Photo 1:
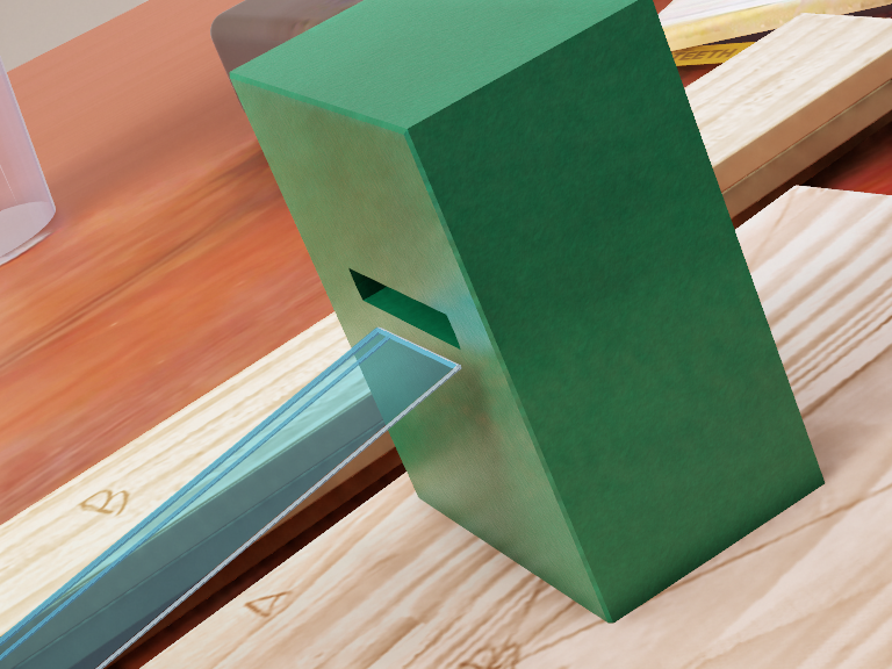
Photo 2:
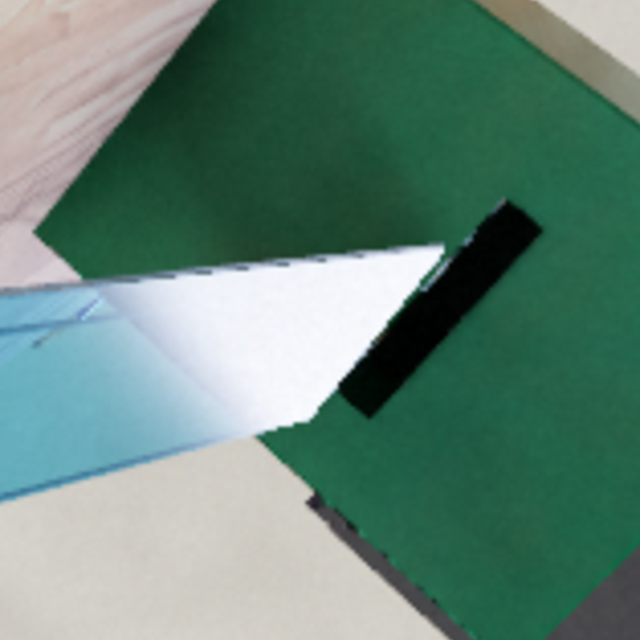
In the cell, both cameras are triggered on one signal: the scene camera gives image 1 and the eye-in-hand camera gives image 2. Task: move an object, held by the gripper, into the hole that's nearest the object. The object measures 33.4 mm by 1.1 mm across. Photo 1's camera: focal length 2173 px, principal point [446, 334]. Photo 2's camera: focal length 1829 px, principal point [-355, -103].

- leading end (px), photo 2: [374, 332]
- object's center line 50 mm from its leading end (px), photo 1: [181, 542]

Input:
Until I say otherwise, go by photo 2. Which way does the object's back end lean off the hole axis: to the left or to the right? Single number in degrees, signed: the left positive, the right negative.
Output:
+8
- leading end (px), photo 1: [419, 345]
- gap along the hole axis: 2 mm
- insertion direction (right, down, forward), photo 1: [0.82, -0.49, 0.29]
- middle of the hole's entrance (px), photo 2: [435, 310]
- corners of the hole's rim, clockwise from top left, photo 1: [347, 267], [446, 314], [462, 350], [362, 300]

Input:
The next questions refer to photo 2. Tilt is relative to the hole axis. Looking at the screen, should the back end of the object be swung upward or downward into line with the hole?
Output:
downward

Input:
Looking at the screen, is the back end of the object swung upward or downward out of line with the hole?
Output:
upward
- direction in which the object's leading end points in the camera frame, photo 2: [0.65, 0.11, 0.75]

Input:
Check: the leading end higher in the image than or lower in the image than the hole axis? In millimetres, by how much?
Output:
lower, 4 mm

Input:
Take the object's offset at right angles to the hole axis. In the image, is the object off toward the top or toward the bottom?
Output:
Bottom

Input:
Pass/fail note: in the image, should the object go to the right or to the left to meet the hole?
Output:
To the right

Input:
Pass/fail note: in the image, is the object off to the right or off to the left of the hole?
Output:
Off to the left
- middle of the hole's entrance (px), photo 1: [402, 307]

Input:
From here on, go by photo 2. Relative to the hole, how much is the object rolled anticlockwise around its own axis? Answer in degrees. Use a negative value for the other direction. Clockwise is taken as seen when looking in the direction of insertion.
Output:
+3

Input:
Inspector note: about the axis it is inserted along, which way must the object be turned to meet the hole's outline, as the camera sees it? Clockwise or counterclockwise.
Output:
clockwise
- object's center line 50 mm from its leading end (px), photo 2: [237, 359]
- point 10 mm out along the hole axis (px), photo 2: [422, 324]
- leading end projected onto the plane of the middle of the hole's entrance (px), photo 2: [378, 329]
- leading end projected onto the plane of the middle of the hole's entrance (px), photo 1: [431, 338]

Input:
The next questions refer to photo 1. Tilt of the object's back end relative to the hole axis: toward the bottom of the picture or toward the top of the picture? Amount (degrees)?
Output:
down, 9 degrees
